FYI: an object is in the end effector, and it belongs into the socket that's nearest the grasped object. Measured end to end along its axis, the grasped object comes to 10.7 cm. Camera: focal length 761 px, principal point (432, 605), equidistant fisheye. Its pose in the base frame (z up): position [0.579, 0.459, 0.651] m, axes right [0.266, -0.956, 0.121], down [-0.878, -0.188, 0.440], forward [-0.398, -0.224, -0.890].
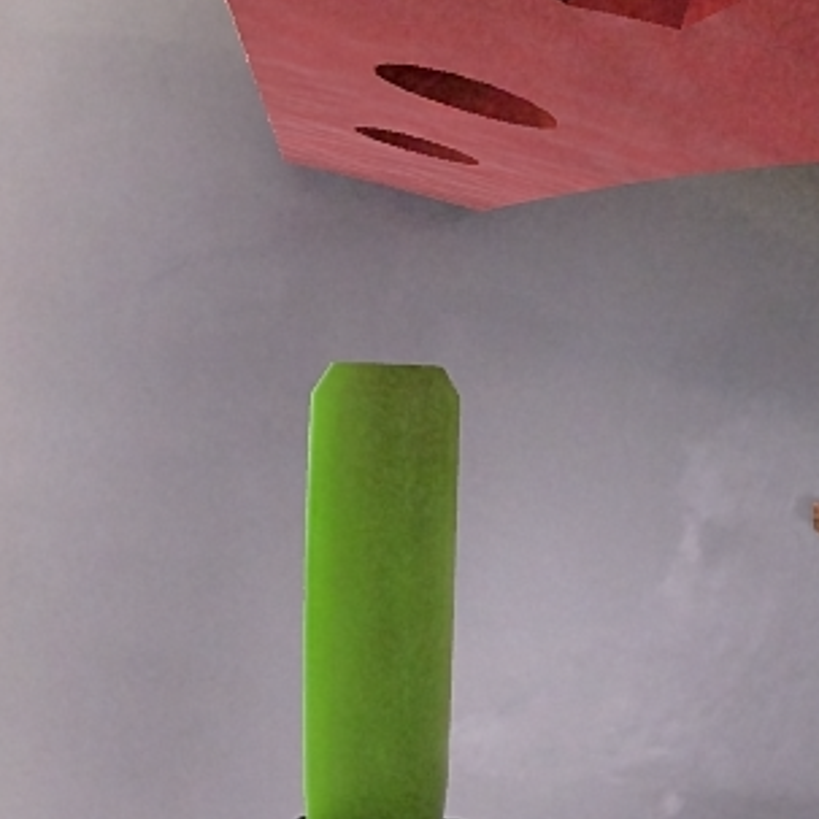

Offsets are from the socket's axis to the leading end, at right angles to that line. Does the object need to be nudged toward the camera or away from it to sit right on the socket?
Away from it
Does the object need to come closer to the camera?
No.
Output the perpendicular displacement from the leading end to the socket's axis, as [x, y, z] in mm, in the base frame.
[0.0, -0.6, -3.4]
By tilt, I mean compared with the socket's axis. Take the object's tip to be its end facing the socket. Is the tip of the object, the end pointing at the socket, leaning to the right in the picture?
No
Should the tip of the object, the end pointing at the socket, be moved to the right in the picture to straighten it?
Yes
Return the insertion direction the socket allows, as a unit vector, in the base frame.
[1.00, 0.00, 0.00]
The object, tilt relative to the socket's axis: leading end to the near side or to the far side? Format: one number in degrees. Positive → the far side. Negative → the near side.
8
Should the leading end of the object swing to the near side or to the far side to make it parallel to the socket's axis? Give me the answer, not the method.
near side
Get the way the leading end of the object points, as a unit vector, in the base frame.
[0.97, 0.20, -0.16]
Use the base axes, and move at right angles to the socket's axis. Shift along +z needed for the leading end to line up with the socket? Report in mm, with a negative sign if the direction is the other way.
-3
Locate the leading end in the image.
(388, 364)
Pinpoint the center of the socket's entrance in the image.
(467, 96)
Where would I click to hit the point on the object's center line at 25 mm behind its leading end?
(380, 595)
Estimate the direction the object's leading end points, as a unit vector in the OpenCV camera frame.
[0.04, -0.96, -0.29]
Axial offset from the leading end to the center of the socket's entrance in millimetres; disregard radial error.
31 mm
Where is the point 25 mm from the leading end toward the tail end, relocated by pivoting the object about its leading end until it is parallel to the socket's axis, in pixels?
(333, 578)
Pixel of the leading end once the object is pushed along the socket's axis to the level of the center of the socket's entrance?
(467, 88)
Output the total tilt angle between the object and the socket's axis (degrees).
15
